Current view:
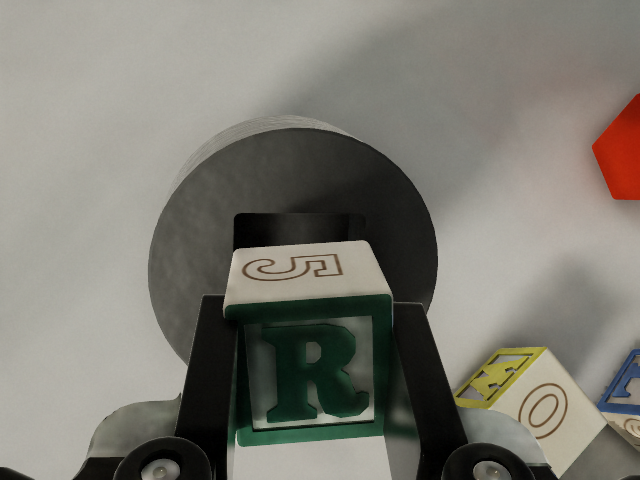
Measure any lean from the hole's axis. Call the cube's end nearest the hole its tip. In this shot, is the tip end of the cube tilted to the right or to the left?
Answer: It's tilted to the right.

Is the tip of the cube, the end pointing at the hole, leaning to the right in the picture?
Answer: Yes

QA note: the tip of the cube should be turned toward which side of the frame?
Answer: Left

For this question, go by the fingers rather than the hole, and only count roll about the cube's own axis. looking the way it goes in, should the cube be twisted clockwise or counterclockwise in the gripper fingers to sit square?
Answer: clockwise

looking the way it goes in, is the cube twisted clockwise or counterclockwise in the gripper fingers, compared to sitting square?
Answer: counterclockwise

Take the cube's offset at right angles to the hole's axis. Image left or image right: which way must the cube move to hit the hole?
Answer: Image right

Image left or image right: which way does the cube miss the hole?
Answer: Image left

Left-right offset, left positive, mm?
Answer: 1.1 mm

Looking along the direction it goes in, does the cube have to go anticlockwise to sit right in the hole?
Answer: No

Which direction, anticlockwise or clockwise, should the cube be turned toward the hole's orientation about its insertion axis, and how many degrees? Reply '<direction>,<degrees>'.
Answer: clockwise,5

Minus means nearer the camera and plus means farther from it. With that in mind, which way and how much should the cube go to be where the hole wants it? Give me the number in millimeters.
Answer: -3.0 mm

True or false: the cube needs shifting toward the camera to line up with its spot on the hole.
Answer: True

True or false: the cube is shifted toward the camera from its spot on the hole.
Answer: False
